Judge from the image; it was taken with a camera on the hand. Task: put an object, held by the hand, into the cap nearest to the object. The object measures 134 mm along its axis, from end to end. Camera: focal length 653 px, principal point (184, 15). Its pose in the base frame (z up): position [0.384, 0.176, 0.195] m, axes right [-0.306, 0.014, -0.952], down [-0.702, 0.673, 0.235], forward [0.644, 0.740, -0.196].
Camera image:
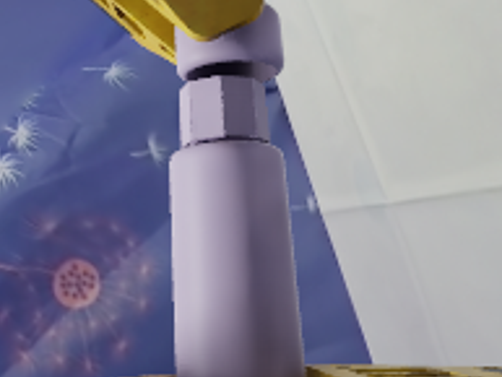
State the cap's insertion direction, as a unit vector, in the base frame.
[0.91, -0.34, -0.25]

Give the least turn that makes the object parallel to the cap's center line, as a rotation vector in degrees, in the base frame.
[0, 0, -1]

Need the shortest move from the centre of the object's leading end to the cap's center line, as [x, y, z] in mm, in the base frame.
[-0.5, 0.1, -2.0]

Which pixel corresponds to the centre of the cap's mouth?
(231, 74)

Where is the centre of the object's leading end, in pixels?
(221, 88)

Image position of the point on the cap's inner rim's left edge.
(185, 78)

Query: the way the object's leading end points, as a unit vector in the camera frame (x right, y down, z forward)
[-0.04, -0.92, 0.40]

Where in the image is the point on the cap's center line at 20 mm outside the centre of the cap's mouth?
(239, 176)

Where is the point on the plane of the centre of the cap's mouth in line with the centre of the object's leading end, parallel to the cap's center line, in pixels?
(220, 75)

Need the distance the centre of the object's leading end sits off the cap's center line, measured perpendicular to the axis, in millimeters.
2
